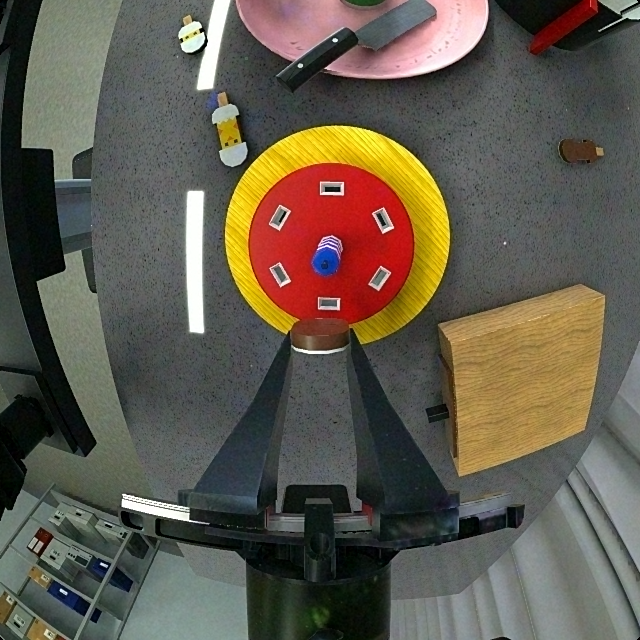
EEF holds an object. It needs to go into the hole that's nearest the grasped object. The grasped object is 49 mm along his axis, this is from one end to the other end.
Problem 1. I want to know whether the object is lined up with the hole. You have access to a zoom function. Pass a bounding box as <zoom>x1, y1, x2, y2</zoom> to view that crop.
<zoom>270, 280, 370, 380</zoom>
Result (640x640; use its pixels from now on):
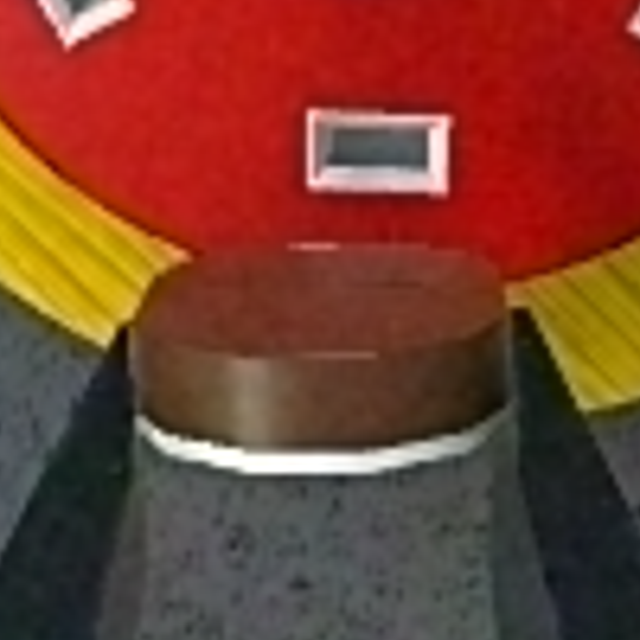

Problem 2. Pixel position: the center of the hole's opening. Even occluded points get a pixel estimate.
(377, 152)

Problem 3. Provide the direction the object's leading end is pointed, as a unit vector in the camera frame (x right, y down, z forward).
[0.04, -0.21, 0.98]

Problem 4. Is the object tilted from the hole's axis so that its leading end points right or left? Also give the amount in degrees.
0°

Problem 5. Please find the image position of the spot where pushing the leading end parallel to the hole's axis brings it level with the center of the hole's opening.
(356, 157)

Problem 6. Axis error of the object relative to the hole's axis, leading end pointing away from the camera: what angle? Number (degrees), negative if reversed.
9

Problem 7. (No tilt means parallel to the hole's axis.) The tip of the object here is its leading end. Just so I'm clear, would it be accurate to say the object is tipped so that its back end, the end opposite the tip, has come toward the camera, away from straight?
Yes

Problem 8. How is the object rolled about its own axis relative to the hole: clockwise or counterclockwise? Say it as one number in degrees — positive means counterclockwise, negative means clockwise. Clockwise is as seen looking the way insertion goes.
3

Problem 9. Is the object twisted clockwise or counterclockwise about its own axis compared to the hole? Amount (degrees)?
counterclockwise, 3°

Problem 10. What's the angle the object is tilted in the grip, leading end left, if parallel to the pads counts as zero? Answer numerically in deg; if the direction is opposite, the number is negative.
-4

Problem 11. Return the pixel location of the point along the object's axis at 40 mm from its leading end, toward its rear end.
(319, 377)

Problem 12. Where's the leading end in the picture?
(339, 252)
